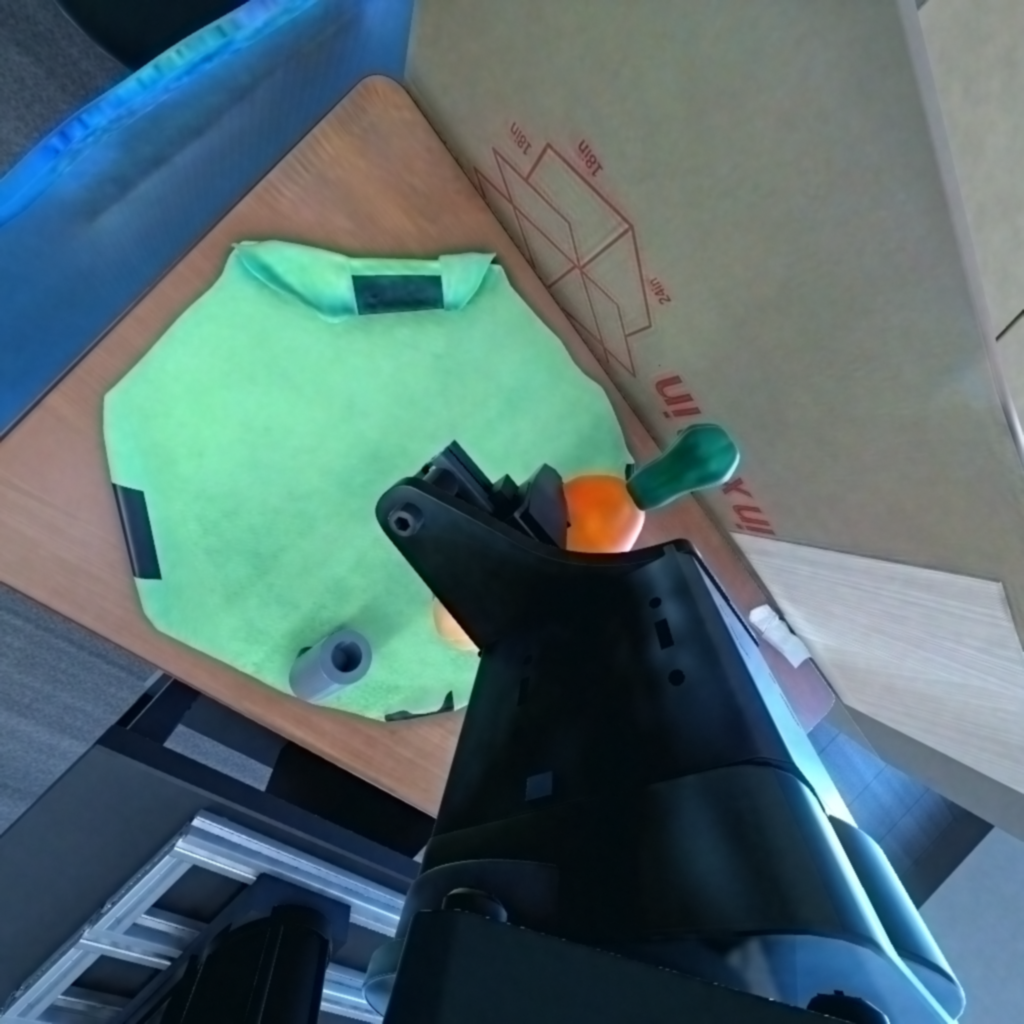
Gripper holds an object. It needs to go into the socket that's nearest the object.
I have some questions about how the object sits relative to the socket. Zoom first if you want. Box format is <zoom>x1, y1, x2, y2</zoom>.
<zoom>280, 560, 510, 790</zoom>
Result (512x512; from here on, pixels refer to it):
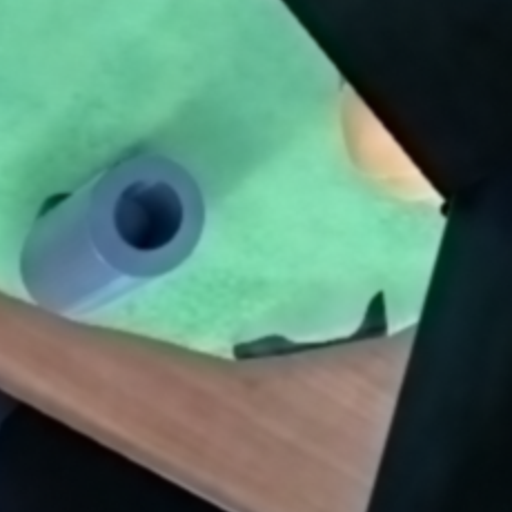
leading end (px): [361, 93]
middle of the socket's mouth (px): [149, 213]
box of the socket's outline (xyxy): [113, 178, 182, 250]
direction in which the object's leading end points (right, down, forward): [-0.71, 0.49, 0.51]
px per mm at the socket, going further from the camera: 3.9
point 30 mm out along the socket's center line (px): [207, 178]
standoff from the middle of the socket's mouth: 96.8 mm
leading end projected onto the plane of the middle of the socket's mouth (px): [131, 230]
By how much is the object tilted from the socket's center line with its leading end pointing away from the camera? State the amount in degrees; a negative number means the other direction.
-1
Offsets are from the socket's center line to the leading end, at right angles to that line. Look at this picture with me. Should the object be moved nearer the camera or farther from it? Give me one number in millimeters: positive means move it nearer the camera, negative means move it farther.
-5.9 mm
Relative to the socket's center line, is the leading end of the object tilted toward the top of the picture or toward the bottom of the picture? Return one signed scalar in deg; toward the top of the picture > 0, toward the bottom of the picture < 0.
0
